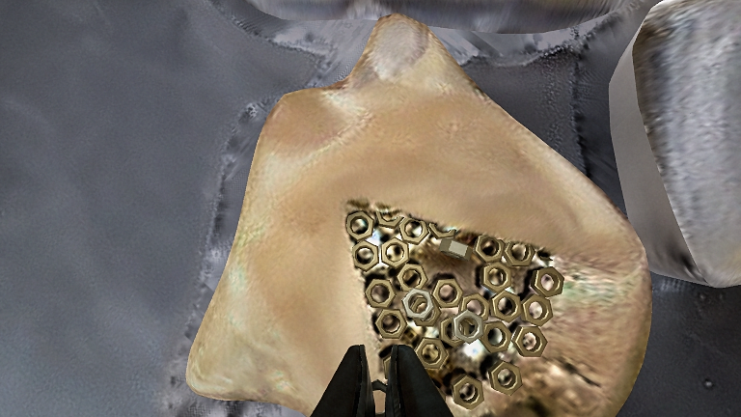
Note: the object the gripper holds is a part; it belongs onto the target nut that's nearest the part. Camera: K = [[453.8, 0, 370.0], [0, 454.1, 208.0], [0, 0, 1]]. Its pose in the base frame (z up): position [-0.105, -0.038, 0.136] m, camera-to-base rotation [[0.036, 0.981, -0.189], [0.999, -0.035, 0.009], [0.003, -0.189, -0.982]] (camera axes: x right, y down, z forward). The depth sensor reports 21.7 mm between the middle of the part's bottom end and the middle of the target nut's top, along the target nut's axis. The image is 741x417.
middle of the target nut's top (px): [431, 353]
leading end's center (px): [377, 400]
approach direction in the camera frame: [0.00, 0.19, 0.98]
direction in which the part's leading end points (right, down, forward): [0.02, 0.32, 0.95]
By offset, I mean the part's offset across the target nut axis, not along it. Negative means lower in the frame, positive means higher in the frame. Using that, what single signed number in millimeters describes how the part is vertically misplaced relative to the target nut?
-7.4 mm
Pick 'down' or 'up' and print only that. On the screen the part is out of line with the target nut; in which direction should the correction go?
up
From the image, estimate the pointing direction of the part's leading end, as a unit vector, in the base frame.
[0.13, 0.02, -0.99]
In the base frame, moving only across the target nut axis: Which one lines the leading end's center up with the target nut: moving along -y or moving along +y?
+y
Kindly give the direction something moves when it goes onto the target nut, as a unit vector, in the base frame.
[0.00, 0.00, -1.00]
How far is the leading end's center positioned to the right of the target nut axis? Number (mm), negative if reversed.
-15.1
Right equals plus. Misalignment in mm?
-15.1 mm
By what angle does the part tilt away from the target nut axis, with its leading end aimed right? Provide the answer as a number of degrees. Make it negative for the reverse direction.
1
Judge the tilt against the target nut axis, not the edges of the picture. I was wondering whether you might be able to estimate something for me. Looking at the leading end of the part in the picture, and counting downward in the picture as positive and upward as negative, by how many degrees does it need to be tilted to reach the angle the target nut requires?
-8°
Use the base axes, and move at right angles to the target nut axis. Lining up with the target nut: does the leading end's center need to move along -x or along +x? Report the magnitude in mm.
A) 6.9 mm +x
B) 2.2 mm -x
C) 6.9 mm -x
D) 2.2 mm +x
C
